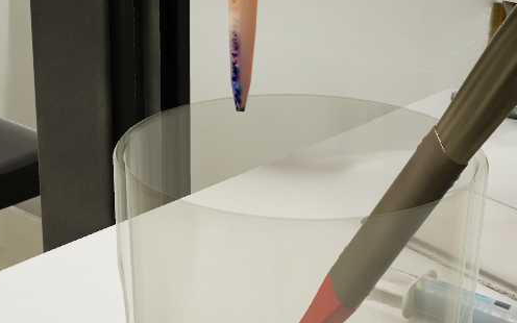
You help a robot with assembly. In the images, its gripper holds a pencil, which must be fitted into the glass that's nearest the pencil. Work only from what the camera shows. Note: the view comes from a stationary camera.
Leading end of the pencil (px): (240, 112)
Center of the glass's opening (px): (298, 147)
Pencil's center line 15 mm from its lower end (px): (241, 53)
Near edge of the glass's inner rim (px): (302, 218)
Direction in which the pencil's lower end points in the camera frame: [0.00, 0.94, 0.35]

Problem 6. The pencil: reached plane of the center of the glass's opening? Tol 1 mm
Yes
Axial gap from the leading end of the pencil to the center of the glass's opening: 0.3 mm
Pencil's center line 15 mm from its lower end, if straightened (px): (240, 53)
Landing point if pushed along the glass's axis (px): (240, 113)
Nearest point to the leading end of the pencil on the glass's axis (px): (298, 146)

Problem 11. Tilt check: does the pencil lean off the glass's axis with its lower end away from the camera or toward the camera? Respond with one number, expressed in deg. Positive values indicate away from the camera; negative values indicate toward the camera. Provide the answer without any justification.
1

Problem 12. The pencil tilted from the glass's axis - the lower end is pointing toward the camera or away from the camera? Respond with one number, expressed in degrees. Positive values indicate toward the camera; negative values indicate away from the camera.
-1

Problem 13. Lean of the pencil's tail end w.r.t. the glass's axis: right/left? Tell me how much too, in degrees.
1° right

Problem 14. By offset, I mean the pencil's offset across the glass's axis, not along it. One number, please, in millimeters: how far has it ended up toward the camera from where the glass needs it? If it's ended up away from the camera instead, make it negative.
-24.0 mm

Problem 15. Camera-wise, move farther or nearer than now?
Nearer

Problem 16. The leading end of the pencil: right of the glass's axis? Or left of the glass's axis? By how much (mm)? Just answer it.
13.8 mm left

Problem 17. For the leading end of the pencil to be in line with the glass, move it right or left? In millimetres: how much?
13.8 mm right
